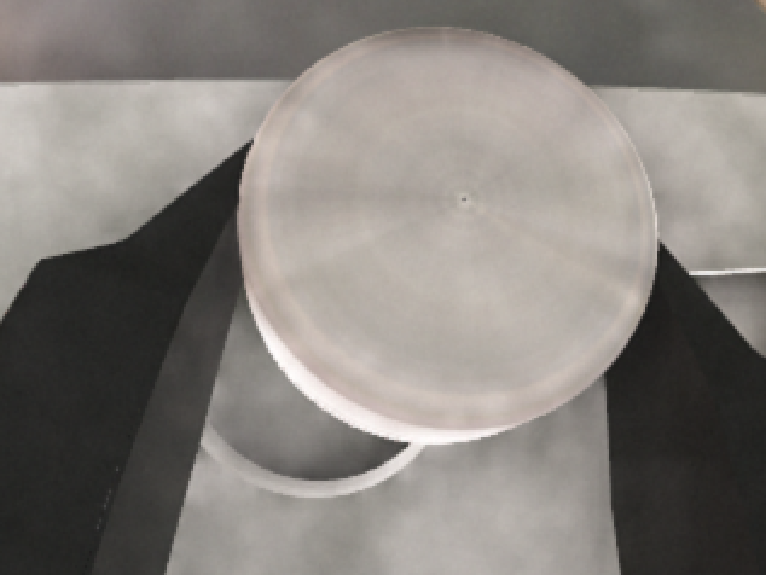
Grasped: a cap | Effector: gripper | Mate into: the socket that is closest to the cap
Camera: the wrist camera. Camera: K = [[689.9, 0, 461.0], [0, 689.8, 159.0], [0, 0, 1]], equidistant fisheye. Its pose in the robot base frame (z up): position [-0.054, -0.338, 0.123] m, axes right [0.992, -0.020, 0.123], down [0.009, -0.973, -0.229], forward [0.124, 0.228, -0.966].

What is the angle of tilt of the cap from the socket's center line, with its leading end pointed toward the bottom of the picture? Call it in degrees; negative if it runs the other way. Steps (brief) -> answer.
Leading end at (430,259)
10 mm back along its center line: (446,230)
If it were straight, that would be at (437,250)
The difference has a component of 20.6 px toward the top of the picture
At about 9.66 px/mm, that's 20.6 / 9.66 = 2.1 mm
Its back end leans asin(2.1 / 10) = 12° that way, so its leading end points toward the bottom of the picture
Answer: +12
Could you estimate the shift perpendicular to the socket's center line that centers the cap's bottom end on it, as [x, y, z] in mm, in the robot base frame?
[-16.3, -12.1, 0.0]
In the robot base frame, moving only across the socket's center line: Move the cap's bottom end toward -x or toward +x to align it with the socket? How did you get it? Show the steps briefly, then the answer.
Move to the right ≈ -16.1 mm, along [1.00, -0.02, 0.00]
Move toward the bottom of the picture ≈ 12.4 mm, along [-0.02, -1.00, 0.00]
x: -16.1 × 1.0 + 12.4 × -0.02 = -16.3 mm
Answer: -x
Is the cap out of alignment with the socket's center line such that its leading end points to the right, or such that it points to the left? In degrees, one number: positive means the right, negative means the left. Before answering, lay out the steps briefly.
Leading end at (430,259)
10 mm back along its center line: (446,230)
If it were straight, that would be at (437,250)
The difference has a component of 8.8 px to the right
At about 9.71 px/mm, that's 8.8 / 9.71 = 0.9 mm
Its back end leans asin(0.9 / 10) = 5° that way, so its leading end points to the left
Answer: -5
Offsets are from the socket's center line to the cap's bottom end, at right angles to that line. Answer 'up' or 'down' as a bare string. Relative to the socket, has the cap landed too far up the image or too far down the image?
up
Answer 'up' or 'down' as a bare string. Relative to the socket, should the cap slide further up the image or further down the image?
down
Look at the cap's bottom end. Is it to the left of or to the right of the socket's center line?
Right
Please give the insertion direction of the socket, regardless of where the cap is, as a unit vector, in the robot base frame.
[0.00, 0.00, -1.00]
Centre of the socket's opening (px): (308,353)
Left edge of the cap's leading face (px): (245,249)
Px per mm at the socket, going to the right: 6.8
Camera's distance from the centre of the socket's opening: 10.2 cm
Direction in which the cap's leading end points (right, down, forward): [-0.21, 0.43, 0.88]
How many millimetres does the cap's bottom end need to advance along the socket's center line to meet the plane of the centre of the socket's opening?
Can't tell exactly when looking along the axis: about 14 to 25 mm. A look from the side would help.
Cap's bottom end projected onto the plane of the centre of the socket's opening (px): (418,272)
